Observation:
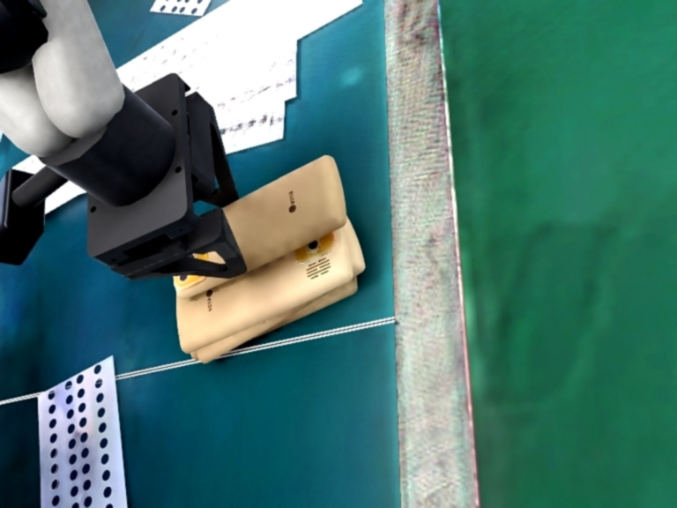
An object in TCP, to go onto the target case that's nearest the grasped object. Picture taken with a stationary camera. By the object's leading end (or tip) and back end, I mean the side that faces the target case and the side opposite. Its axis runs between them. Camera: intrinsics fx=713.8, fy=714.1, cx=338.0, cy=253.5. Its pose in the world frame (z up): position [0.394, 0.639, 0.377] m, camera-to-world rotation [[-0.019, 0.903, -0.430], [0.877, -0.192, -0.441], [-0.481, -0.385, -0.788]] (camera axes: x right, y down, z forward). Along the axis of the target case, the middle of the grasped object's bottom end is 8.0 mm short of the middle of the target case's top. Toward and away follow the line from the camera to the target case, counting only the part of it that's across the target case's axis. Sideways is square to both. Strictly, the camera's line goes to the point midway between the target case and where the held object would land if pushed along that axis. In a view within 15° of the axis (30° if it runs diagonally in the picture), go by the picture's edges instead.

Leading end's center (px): [255, 230]
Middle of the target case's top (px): [253, 278]
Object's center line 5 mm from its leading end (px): [250, 227]
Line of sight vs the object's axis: 45°
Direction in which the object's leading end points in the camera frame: [0.51, 0.37, 0.78]
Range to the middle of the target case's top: 47.4 cm
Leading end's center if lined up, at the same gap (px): [246, 274]
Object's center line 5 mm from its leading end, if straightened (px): [251, 227]
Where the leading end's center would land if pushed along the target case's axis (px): [262, 235]

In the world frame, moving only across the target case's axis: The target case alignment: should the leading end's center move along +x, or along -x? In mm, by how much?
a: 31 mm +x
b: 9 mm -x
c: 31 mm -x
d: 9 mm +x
a

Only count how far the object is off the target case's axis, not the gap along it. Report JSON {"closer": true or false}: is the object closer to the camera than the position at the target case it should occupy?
{"closer": false}

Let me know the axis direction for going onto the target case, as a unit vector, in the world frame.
[0.00, 0.00, -1.00]

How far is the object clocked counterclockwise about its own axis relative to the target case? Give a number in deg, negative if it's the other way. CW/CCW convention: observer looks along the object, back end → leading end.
-2

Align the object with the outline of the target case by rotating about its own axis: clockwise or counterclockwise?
Counterclockwise

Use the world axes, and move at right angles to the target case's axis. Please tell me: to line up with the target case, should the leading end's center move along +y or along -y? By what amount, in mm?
-y, 5 mm

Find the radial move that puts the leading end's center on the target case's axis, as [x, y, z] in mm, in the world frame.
[30.6, -4.9, 0.0]

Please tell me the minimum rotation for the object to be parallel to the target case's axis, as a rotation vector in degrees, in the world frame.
[-2, -1, 0]

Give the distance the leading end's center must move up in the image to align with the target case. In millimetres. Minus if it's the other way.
-27
